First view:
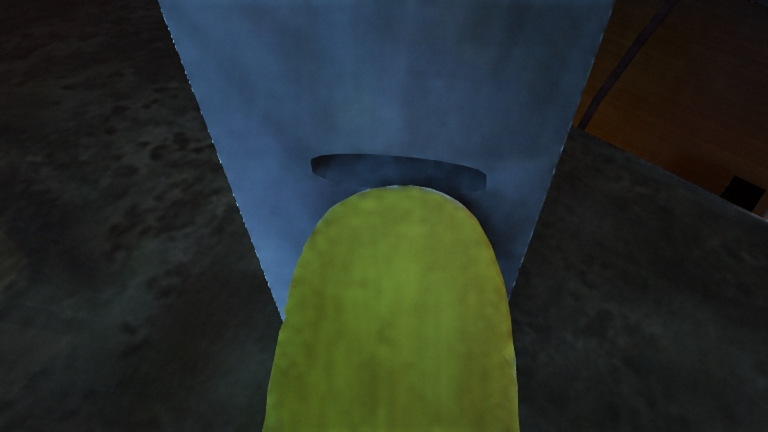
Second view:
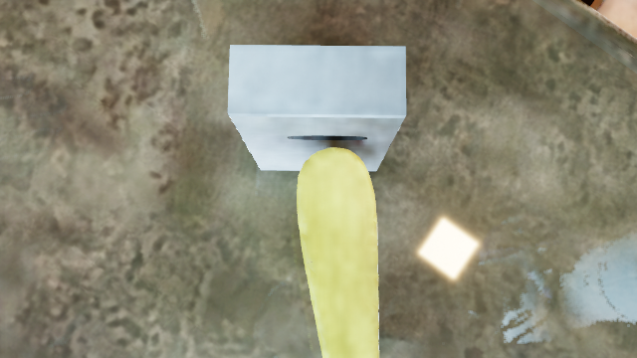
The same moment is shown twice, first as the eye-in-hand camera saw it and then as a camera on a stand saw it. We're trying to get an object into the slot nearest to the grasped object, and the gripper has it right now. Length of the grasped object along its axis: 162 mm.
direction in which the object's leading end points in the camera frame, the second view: [-0.12, -0.98, 0.13]
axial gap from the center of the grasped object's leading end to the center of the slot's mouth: 2.9 mm
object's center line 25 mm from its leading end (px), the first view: (398, 392)
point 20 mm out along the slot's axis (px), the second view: (326, 207)
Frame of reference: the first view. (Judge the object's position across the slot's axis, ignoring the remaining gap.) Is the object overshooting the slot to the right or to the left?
right
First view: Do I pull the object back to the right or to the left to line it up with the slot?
left
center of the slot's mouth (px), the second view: (327, 138)
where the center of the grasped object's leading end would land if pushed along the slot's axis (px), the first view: (402, 174)
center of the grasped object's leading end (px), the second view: (329, 147)
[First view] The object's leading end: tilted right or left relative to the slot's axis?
left
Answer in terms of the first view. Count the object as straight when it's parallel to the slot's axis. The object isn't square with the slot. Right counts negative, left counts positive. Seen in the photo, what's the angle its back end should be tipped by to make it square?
8°
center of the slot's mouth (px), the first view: (396, 174)
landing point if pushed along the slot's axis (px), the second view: (329, 137)
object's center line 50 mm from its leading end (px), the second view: (352, 325)
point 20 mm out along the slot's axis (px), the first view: (368, 307)
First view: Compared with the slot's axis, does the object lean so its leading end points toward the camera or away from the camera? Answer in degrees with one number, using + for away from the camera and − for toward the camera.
0
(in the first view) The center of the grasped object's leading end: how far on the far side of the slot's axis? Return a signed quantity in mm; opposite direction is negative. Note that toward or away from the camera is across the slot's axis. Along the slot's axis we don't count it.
-0.2
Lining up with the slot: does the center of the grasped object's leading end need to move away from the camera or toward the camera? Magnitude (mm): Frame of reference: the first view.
away, 0.2 mm
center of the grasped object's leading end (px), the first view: (398, 189)
